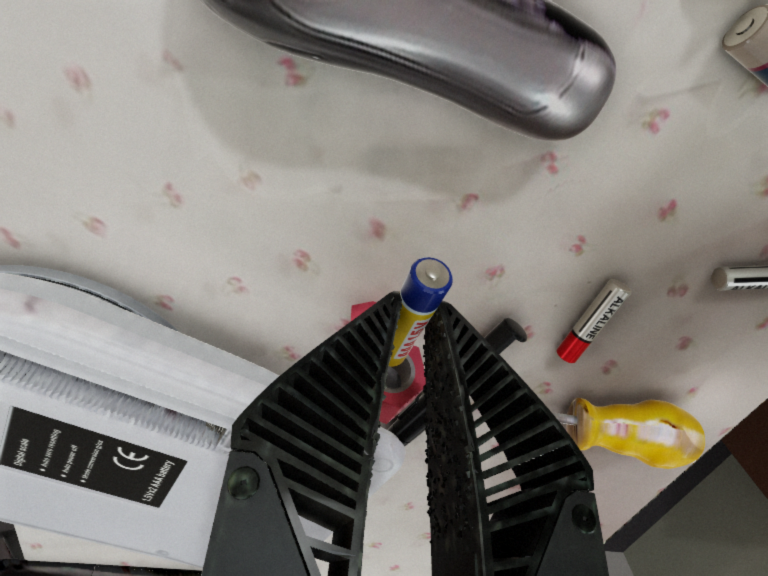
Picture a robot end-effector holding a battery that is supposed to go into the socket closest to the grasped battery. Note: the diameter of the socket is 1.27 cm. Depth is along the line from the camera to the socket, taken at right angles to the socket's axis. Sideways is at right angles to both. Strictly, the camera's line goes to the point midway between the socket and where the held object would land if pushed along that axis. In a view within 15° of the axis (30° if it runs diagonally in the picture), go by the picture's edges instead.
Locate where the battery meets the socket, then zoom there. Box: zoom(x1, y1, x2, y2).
zoom(290, 270, 430, 410)
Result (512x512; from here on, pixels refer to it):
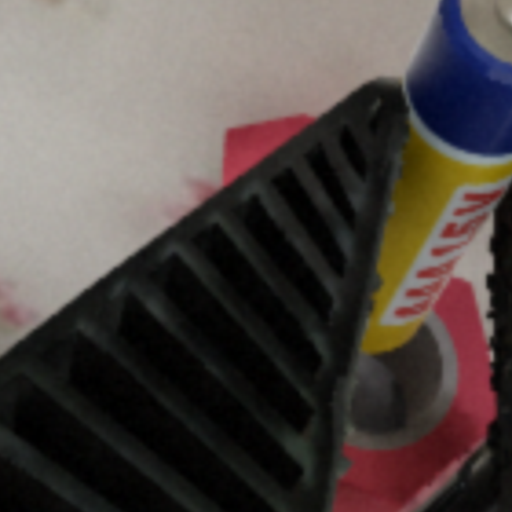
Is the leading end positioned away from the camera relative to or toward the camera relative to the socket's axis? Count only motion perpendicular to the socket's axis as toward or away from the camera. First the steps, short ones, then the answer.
Leading end at [364, 300], socket at [372, 363]
Gap along the axis ≈ 8.2 mm
Pushed straight in, it lands at [345, 333]
Its miss has a component of 10.6 px away from the camera
Scale that way ≈ 10.49 px/mm
Offset = 10.6 / 10.49 = 1.0 mm
=> Away
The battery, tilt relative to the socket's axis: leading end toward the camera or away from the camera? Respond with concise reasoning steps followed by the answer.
If it were straight, the battery would be seen about 25° from end-on
It's seen about 28° from end-on
Its rear end leans 28 - 25 = 3° away from the camera, so its leading end points toward the camera
=> Toward
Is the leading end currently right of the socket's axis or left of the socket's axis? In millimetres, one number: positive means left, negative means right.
3.4
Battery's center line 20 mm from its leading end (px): [424, 189]
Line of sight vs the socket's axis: 23°
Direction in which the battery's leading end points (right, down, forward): [-0.22, 0.53, 0.82]
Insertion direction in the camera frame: [-0.19, 0.49, 0.85]
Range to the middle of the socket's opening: 14.4 cm
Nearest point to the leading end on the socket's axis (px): [393, 330]
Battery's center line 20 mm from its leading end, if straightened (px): [419, 201]
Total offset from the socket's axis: 3.6 mm
